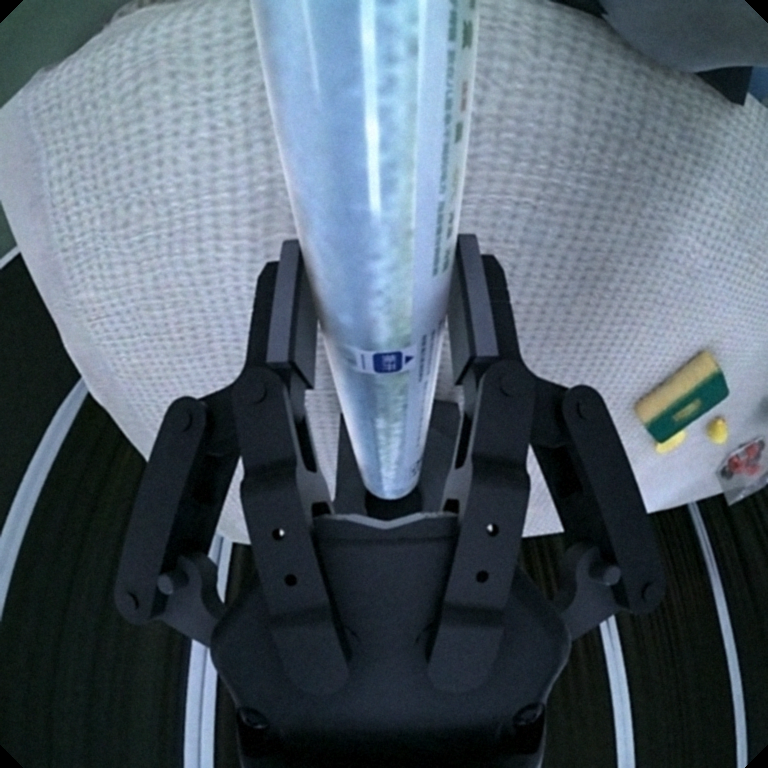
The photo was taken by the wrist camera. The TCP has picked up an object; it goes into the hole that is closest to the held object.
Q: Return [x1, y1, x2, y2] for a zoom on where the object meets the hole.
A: [260, 340, 510, 590]
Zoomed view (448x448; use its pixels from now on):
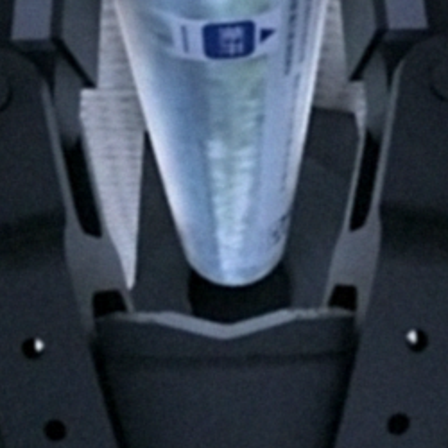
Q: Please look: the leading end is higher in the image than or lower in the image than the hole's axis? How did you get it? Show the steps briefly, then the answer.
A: Leading end at (233, 236), hole at (240, 286)
Gap along the axis ≈ 5.2 mm
Pushed straight in, it lands at (233, 238)
Its miss has a component of 48.0 px toward the top of the picture
Scale that way ≈ 2.66 px/mm
Offset = 48.0 / 2.66 = 18.0 mm
Answer: higher
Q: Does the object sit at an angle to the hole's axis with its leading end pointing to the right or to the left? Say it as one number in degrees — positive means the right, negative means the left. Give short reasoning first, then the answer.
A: Leading end at (233, 236)
50 mm back along its center line: (230, 183)
If it were straight, that would be at (235, 208)
The difference has a component of 4.5 px to the left
At about 3.43 px/mm, that's 4.5 / 3.43 = 1.3 mm
Its tail end leans asin(1.3 / 50) = 1° that way, so its leading end points to the right
Answer: 1
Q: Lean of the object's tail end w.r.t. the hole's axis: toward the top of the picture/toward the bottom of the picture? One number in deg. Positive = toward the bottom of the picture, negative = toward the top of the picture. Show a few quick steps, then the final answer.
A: Leading end at (233, 236)
50 mm back along its center line: (230, 183)
If it were straight, that would be at (235, 208)
The difference has a component of 26.0 px toward the top of the picture
At about 3.32 px/mm, that's 26.0 / 3.32 = 7.8 mm
Its tail end leans asin(7.8 / 50) = 9° that way, so its leading end points toward the bottom of the picture
Answer: -9
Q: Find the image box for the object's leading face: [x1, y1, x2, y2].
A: [182, 189, 285, 286]
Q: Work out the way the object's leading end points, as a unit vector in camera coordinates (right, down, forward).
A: [0.03, 0.53, 0.85]
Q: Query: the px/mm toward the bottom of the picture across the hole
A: 2.7
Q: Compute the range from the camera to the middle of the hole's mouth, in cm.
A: 24.2 cm
